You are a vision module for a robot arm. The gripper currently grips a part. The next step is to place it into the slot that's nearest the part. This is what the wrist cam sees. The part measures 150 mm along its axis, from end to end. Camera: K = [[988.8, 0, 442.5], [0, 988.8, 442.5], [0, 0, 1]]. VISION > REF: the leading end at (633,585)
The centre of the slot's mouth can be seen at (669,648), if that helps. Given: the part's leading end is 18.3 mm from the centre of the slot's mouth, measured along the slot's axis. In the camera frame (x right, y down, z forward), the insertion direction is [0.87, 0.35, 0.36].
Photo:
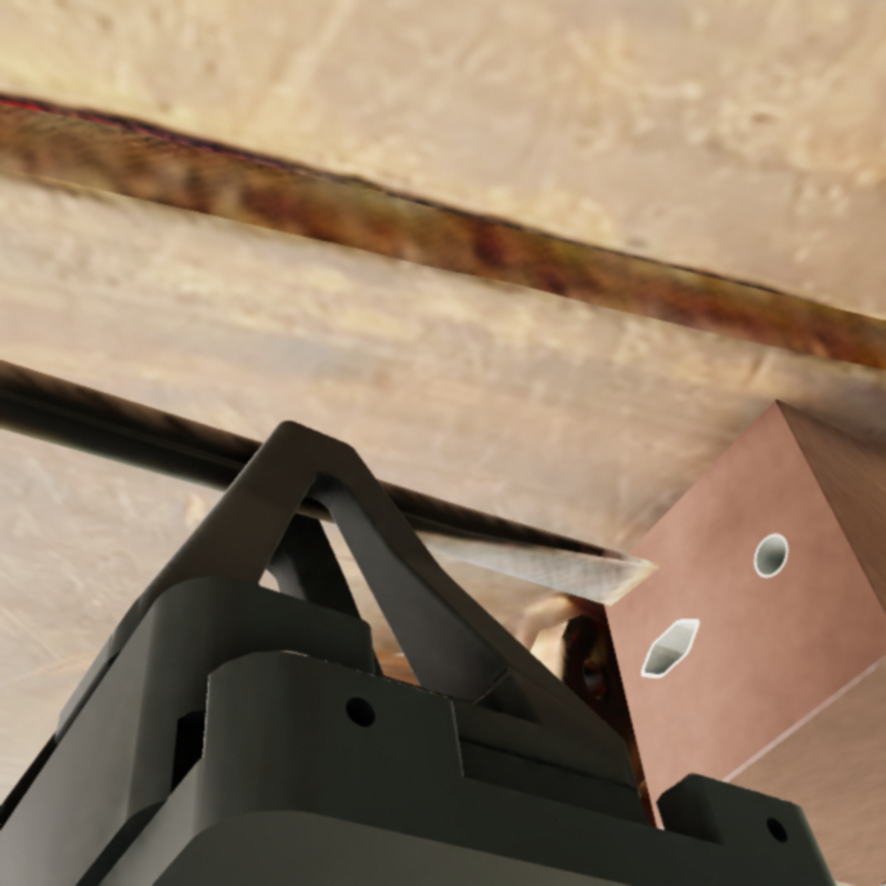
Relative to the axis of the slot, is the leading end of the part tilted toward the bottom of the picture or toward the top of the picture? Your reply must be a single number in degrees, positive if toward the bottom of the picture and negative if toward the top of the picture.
-3.0
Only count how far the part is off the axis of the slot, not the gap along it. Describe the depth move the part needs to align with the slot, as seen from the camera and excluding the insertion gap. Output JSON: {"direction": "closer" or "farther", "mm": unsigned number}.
{"direction": "farther", "mm": 5.6}
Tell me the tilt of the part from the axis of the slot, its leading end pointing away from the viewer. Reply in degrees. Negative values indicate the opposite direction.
7.4
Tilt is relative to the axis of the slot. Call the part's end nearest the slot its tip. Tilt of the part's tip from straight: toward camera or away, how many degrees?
Away, 7.4°
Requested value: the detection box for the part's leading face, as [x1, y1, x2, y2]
[608, 562, 660, 607]
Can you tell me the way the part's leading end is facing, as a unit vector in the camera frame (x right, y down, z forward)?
[0.83, 0.29, 0.48]
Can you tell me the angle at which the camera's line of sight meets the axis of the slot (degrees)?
53.0°
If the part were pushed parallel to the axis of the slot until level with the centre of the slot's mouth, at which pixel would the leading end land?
(699,609)
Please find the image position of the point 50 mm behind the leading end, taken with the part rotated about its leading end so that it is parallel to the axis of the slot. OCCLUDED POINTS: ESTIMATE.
(432,510)
